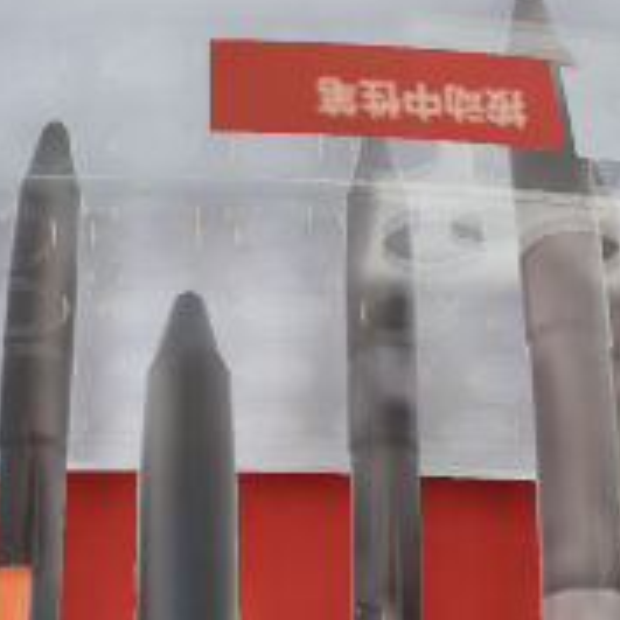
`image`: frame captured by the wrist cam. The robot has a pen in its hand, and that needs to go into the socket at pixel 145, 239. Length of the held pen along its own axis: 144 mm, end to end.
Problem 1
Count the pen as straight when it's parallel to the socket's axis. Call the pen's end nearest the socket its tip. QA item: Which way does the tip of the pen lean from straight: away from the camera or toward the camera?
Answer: The tip leans 12° away from the camera.

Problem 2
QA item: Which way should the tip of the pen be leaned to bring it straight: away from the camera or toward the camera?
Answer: The tip should be leaned 12° toward the camera.

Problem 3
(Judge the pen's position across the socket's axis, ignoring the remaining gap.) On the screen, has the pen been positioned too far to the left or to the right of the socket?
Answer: It has been positioned too far to the right.

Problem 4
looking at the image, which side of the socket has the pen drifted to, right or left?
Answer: right

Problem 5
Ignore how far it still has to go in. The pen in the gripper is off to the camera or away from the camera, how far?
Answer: Away from the camera, 6.9 mm.

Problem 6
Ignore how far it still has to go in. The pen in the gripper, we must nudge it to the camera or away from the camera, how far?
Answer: To the camera, 6.9 mm.

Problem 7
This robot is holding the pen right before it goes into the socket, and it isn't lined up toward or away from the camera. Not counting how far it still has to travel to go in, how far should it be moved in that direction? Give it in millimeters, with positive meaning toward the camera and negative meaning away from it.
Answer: +6.9 mm
